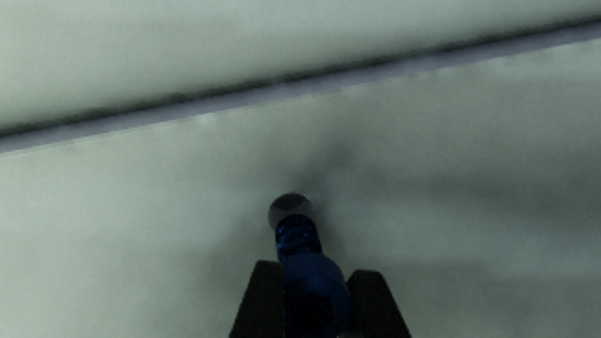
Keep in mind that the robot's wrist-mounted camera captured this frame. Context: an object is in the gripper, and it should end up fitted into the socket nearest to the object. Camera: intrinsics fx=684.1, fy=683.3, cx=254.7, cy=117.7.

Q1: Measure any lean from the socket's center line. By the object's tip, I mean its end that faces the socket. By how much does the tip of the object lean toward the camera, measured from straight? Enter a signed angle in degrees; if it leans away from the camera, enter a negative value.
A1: 2°
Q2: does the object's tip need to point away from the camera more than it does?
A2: yes
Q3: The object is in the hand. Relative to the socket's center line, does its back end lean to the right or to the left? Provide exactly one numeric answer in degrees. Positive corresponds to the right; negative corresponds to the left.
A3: -1
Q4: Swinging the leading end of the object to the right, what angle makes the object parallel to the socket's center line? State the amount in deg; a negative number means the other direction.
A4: -1
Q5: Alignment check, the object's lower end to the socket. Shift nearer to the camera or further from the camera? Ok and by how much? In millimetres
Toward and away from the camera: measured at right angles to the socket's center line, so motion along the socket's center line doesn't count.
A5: nearer, 3 mm
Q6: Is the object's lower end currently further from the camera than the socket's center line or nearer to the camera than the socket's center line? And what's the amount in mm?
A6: further, 3 mm
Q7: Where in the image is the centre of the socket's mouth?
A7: (292, 215)
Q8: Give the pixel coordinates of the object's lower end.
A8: (295, 232)
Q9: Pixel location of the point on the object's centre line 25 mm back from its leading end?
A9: (309, 300)
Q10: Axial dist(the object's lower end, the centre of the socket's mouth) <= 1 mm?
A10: yes
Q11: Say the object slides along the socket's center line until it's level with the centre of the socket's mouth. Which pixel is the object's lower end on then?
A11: (295, 231)
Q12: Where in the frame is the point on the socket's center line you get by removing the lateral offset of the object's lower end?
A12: (292, 215)
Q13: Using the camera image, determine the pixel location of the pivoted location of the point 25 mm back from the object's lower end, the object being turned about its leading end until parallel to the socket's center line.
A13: (310, 296)
